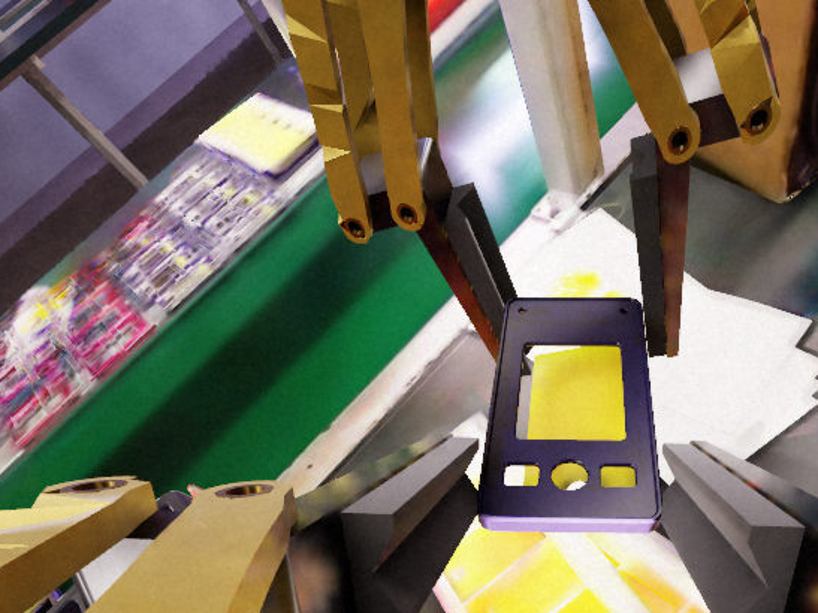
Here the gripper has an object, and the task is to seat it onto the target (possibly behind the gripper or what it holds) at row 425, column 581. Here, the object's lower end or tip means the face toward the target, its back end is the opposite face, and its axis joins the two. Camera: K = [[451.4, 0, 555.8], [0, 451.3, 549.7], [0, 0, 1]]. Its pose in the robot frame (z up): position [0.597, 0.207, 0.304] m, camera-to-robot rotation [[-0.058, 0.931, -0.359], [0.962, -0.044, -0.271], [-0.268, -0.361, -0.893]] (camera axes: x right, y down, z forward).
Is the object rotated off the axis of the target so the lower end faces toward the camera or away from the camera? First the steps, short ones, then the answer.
Lower end at (571, 404)
10 mm back along its center line: (571, 380)
If it were straight, that would be at (563, 384)
The difference has a component of 1.4 px away from the camera
At about 2.35 px/mm, that's 1.4 / 2.35 = 0.6 mm
Its back end leans asin(0.6 / 10) = 3° that way, so its lower end points toward the camera
Answer: Toward
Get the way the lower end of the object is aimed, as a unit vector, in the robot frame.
[0.14, -0.25, -0.96]
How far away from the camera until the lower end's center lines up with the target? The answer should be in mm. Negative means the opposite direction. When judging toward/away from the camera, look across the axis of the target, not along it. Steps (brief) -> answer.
Lower end at (571, 404), target at (581, 425)
Gap along the axis ≈ 21.5 mm
Pushed straight on, it lands at (584, 440)
Its miss has a component of 15.5 px toward the camera
Scale that way ≈ 2.08 px/mm
Offset = 15.5 / 2.08 = 7.5 mm
Answer: 7.5
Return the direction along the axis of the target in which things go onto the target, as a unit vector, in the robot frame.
[0.00, 0.00, -1.00]
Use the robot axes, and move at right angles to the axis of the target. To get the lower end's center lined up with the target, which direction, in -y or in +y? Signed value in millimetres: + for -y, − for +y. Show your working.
Move right ≈ 1.2 mm, along [-0.32, 0.95, 0.00]
Move away from the camera ≈ 7.5 mm, along [-0.95, -0.32, 0.00]
y: 1.2 × 0.95 + 7.5 × -0.32 = -1.3 mm
Answer: 1.3
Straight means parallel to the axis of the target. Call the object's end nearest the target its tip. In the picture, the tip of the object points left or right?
left
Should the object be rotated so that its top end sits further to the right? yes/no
no
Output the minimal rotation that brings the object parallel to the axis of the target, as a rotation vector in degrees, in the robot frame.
[14, 8, 0]
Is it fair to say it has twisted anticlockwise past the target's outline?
Yes
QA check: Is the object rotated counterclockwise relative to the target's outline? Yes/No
Yes
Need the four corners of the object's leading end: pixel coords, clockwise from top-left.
(507, 311), (639, 312), (660, 535), (476, 531)
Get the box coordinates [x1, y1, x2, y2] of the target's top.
[518, 336, 642, 521]
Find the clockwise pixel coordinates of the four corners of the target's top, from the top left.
(534, 355), (639, 336), (642, 513), (518, 521)
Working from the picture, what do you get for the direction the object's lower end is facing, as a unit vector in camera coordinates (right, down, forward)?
[0.01, 0.49, 0.87]
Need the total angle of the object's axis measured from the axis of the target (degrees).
17 degrees
